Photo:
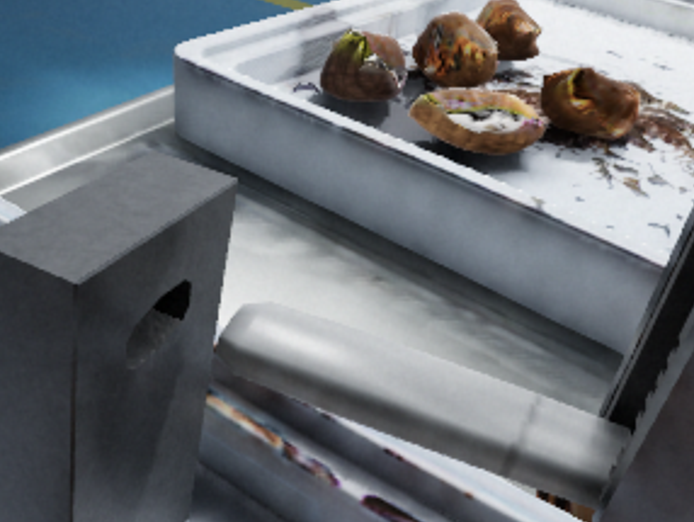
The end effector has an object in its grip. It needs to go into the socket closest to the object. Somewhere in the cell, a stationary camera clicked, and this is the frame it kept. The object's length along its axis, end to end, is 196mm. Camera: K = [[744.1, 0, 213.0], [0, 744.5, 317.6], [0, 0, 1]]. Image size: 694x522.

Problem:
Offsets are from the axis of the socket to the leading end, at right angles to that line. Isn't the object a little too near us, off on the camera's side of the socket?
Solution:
No
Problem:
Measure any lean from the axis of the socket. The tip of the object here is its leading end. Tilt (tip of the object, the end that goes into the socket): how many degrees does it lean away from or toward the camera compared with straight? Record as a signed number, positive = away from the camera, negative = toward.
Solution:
-3°
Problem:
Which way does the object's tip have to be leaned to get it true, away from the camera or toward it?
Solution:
Away
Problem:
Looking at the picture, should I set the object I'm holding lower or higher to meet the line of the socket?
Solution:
lower
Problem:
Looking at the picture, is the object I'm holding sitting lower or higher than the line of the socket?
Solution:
higher
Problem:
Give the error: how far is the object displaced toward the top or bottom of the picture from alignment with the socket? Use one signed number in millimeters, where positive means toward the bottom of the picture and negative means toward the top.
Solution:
-5 mm
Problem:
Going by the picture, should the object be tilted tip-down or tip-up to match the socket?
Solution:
tip-up
